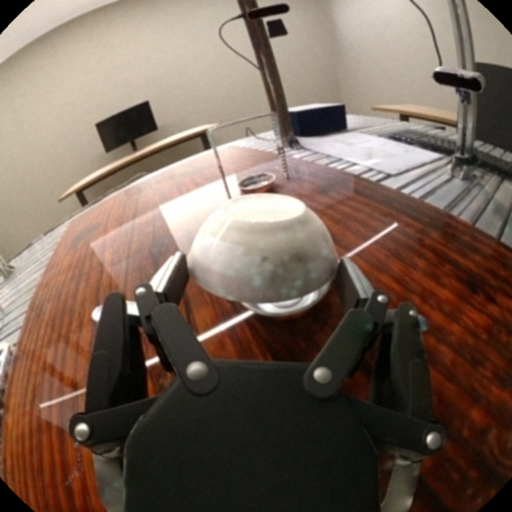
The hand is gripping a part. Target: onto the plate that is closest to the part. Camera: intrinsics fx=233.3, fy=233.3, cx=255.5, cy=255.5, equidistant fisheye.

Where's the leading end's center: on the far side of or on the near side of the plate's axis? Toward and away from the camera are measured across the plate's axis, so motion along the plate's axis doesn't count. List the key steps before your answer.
Leading end at (263, 251), plate at (281, 274)
Gap along the axis ≈ 29.3 mm
Pushed straight on, it lands at (271, 282)
Its miss has a component of 5.6 px to the near side
Scale that way ≈ 0.93 px/mm
Offset = 5.6 / 0.93 = 6.0 mm
Answer: near side

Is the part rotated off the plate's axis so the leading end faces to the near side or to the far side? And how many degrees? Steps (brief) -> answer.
If it were straight, the part would be seen about 53° from end-on
It's seen about 59° from end-on
Its tail end leans 59 - 53 = 6° to the far side, so its leading end points to the near side
Answer: 6° to the near side

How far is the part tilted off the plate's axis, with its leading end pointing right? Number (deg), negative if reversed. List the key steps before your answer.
Leading end at (263, 251)
30 mm back along its center line: (263, 208)
If it were straight, that would be at (253, 212)
The difference has a component of 10.6 px right
At about 1.68 px/mm, that's 10.6 / 1.68 = 6.3 mm
Its tail end leans asin(6.3 / 30) = 12° that way, so its leading end points left
Answer: -12
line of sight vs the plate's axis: 46°
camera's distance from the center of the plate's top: 17.8 cm
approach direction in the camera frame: [0.21, 0.76, 0.61]
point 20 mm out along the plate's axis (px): (277, 254)
